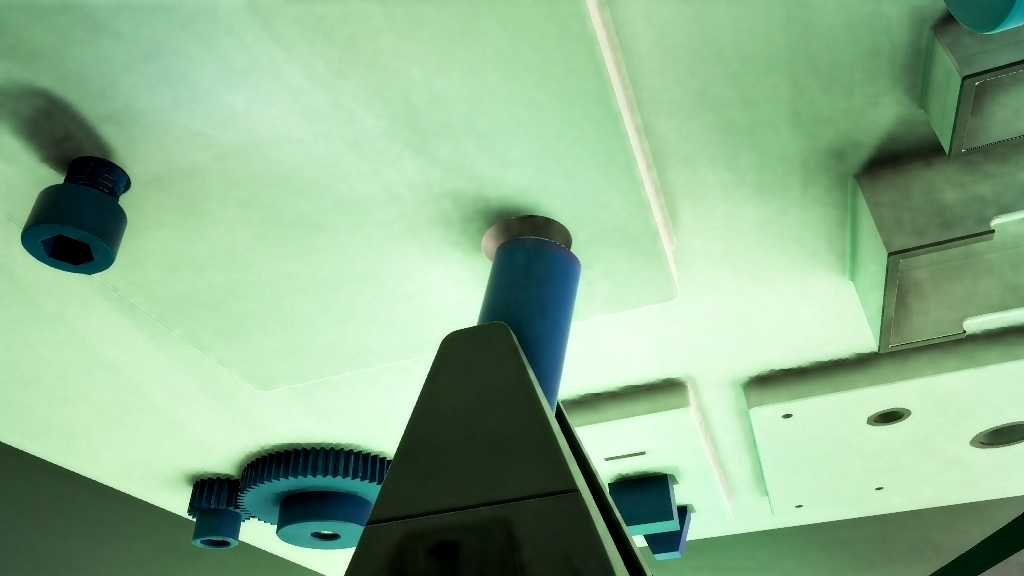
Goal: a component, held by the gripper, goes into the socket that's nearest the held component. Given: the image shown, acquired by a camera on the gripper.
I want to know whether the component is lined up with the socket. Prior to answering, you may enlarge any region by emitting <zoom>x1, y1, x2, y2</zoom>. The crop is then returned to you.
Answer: <zoom>390, 160, 620, 390</zoom>
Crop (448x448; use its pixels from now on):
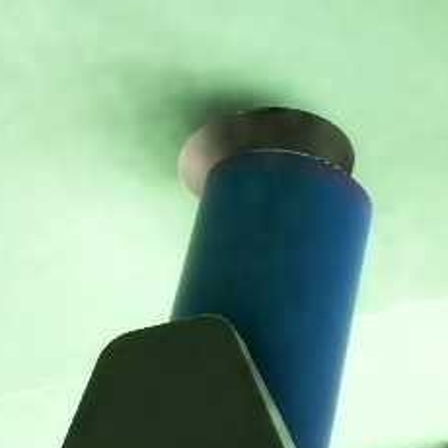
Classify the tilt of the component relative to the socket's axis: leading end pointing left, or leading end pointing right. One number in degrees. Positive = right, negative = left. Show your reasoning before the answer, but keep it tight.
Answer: Leading end at (289, 196)
10 mm back along its center line: (269, 288)
If it were straight, that would be at (295, 284)
The difference has a component of 26.3 px left
At about 11.13 px/mm, that's 26.3 / 11.13 = 2.4 mm
Its back end leans asin(2.4 / 10) = 14° that way, so its leading end points right
Final answer: 14
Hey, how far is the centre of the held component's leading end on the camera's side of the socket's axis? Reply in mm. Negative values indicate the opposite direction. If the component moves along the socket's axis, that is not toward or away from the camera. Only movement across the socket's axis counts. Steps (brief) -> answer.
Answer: Leading end at (289, 196), socket at (266, 165)
Gap along the axis ≈ 5.2 mm
Pushed straight in, it lands at (285, 153)
Its miss has a component of 11.0 px closer to the camera
Scale that way ≈ 6.51 px/mm
Offset = 11.0 / 6.51 = 1.7 mm
Final answer: 1.7
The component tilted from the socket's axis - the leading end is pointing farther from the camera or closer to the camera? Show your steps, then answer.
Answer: If it were straight, the component would be seen about 53° from end-on
It's seen about 58° from end-on
Its back end leans 58 - 53 = 5° farther from the camera, so its leading end points closer to the camera
Final answer: closer
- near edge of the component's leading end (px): (284, 146)
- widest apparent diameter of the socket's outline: 174 px
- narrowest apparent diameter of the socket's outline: 107 px
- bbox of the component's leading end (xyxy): [205, 145, 373, 241]
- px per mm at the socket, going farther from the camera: 6.4
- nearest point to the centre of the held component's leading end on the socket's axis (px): (269, 208)
